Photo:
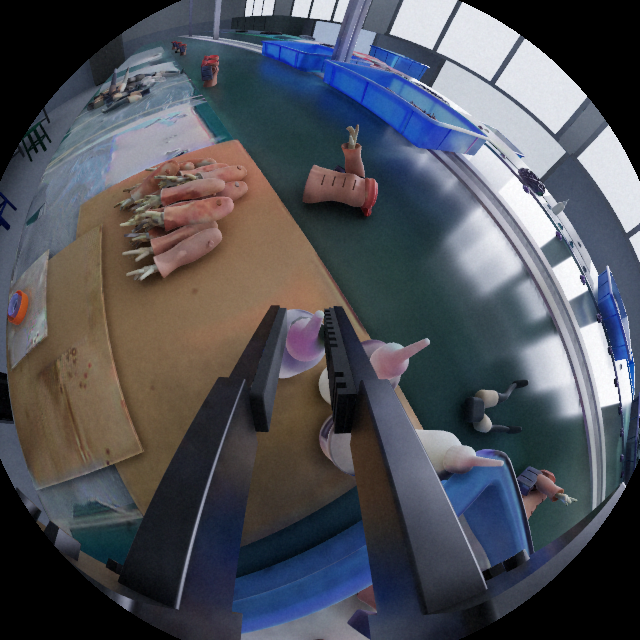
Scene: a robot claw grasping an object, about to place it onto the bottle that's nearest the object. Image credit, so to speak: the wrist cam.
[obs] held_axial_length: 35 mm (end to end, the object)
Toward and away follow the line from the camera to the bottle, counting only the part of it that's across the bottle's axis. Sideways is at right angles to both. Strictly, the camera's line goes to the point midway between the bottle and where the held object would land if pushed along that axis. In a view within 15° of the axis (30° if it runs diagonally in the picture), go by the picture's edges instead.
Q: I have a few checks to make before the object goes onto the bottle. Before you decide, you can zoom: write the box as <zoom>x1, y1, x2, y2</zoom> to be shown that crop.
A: <zoom>260, 270, 370, 380</zoom>
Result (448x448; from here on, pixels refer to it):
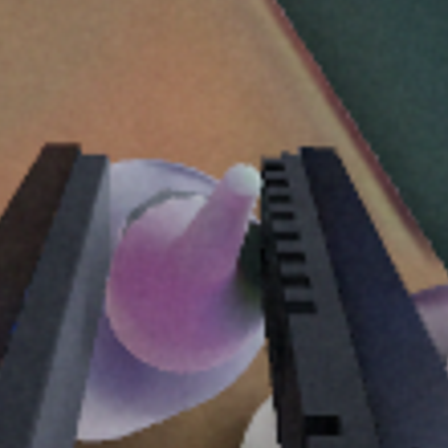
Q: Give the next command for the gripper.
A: Move the object 3.0 mm left and 6.1 mm away from the camera. Then slide it straight on.
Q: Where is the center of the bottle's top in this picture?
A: x=179, y=241
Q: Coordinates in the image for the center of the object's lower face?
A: x=181, y=298
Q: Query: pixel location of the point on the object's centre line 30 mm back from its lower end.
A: x=226, y=200
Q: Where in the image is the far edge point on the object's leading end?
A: x=214, y=232
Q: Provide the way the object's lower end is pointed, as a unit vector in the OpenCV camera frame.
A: [-0.18, 0.34, 0.92]
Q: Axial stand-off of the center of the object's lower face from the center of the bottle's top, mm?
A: 1.4 mm
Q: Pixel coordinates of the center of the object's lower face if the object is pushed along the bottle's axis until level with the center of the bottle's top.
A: x=179, y=301
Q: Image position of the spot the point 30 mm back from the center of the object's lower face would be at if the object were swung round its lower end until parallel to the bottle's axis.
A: x=234, y=205
